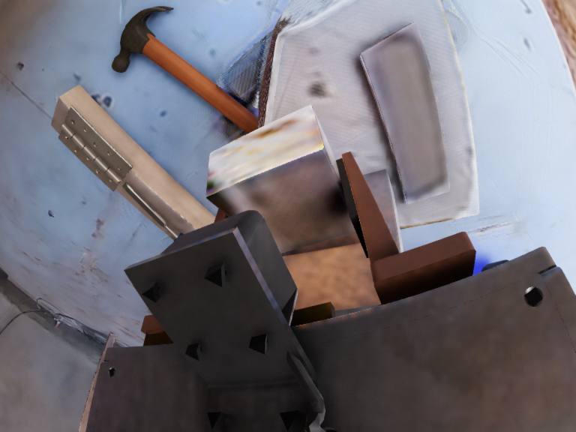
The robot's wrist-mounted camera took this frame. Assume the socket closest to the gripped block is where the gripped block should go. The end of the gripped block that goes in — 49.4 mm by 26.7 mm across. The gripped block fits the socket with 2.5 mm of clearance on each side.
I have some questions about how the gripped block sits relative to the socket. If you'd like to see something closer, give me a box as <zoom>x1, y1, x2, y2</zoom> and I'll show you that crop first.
<zoom>200, 80, 430, 310</zoom>
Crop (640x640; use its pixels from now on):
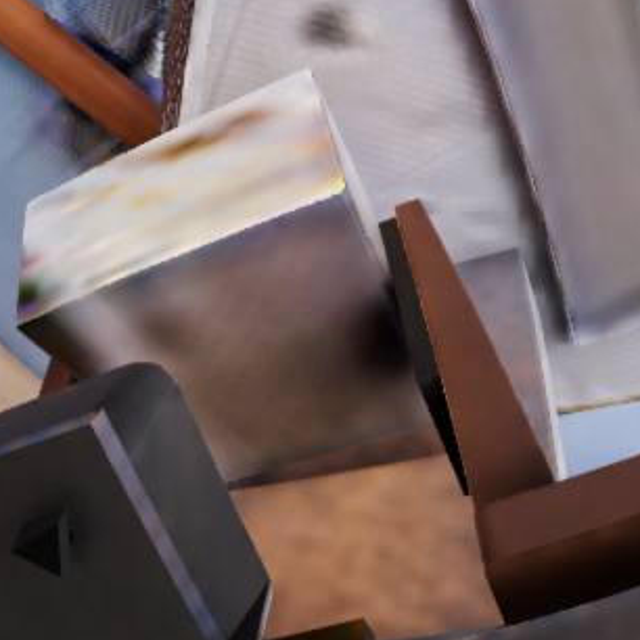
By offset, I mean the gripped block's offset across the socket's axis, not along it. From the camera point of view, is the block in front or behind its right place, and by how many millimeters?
Behind, 2 mm
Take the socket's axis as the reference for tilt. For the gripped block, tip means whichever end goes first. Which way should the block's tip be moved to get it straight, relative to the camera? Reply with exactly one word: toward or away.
toward
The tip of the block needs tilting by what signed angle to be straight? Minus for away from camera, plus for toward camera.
+18°
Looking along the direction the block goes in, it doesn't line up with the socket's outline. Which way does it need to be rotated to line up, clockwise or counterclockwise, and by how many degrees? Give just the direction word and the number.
clockwise 9
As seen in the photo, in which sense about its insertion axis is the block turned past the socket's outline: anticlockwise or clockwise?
anticlockwise
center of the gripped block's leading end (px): (316, 405)
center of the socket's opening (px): (339, 417)
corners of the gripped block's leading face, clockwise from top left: (203, 387), (415, 315), (447, 424), (215, 495)
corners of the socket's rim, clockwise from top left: (234, 393), (464, 336), (471, 448), (209, 499)
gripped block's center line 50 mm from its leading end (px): (210, 260)
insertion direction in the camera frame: [0.44, 0.70, 0.57]
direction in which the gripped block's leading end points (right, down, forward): [0.40, 0.47, 0.79]
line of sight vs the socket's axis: 49 degrees
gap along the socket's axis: 5 mm
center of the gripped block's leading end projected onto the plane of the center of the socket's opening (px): (325, 420)
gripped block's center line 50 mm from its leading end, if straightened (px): (202, 204)
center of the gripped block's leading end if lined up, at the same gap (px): (331, 402)
